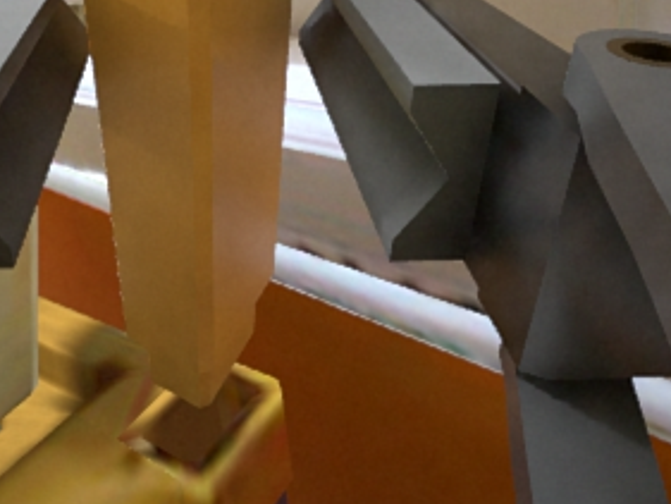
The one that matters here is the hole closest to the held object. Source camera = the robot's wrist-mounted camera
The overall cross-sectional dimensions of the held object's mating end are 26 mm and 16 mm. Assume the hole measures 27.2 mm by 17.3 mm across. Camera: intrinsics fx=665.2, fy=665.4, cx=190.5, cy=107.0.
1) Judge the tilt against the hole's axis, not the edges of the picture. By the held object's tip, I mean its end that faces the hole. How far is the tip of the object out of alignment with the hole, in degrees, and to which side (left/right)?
5 degrees, left
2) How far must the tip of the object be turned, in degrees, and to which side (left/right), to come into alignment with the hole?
5 degrees, right
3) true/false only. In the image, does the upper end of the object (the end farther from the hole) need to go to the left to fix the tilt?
true
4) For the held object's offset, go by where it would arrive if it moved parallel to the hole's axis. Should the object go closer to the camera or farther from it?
Closer
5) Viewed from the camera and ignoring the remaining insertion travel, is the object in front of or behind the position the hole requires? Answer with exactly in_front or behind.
behind
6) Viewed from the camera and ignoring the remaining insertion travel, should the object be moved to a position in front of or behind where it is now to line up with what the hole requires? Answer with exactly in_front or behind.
in_front
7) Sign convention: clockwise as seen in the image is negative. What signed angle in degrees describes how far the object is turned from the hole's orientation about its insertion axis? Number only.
7
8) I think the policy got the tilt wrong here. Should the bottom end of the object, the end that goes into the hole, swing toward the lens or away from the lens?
toward
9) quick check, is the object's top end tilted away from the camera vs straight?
no
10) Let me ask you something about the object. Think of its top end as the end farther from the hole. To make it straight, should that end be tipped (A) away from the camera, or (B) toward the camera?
A
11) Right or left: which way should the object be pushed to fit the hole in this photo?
It should be pushed to the left.
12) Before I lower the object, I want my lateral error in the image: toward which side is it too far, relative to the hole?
The right.
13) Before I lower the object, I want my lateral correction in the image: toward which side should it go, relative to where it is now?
The left.
